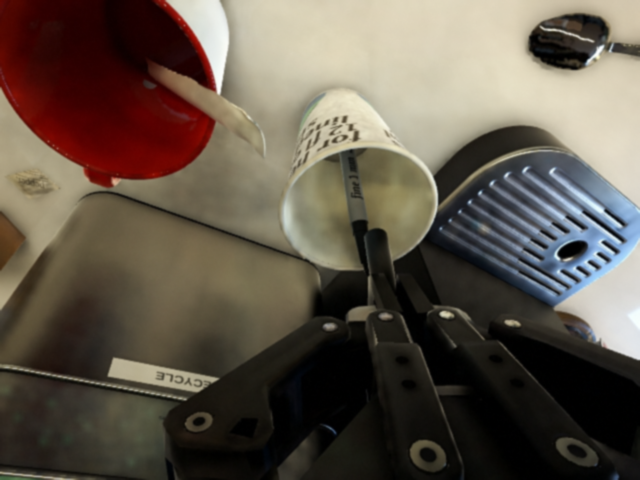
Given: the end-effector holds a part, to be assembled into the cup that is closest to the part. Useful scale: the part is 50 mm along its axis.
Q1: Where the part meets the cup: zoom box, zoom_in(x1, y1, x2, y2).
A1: zoom_in(220, 0, 550, 330)
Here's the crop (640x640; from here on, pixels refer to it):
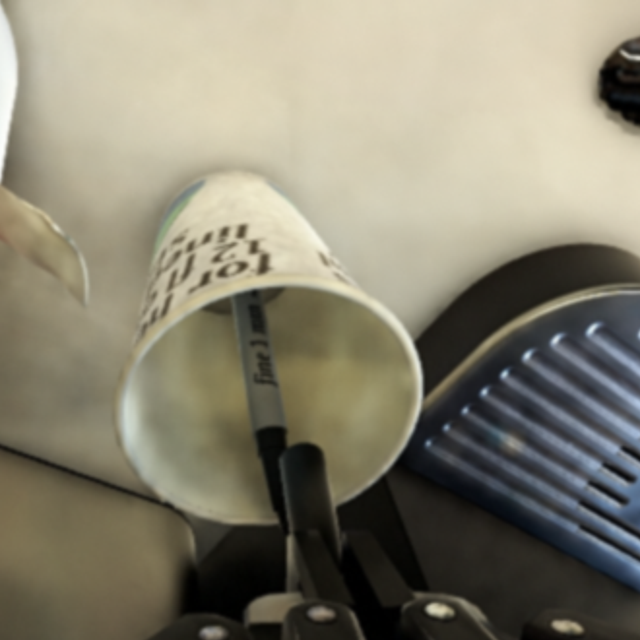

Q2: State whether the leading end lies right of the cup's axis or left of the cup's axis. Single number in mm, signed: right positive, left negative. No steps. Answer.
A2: 6.4

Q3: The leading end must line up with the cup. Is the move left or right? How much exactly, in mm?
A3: Left, 6.4 mm

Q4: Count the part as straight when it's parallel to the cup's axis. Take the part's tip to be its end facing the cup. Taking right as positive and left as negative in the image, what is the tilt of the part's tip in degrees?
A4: 3°

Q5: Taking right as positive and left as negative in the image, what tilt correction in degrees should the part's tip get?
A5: -3°

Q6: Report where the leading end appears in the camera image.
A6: (302, 459)

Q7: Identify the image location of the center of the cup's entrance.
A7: (268, 419)

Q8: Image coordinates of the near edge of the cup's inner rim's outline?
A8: (235, 293)

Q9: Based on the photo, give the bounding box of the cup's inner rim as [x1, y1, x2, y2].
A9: [124, 287, 412, 520]

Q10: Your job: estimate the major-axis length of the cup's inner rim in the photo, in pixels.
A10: 291 px

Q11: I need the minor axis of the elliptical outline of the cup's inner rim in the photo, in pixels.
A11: 228 px

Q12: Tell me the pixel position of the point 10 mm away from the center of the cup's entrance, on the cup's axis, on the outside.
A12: (273, 441)

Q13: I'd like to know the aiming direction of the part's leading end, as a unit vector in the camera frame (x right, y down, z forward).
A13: [-0.01, -0.67, 0.74]

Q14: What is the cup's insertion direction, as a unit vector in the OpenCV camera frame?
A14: [-0.06, -0.65, 0.75]

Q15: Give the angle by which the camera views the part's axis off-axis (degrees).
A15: 43°

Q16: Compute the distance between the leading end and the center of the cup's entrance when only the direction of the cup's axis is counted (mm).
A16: 19.6 mm

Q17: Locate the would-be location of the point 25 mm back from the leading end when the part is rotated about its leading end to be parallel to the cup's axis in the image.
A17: (320, 526)

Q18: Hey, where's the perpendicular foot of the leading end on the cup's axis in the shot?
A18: (278, 463)

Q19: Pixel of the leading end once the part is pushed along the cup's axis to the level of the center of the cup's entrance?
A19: (290, 415)
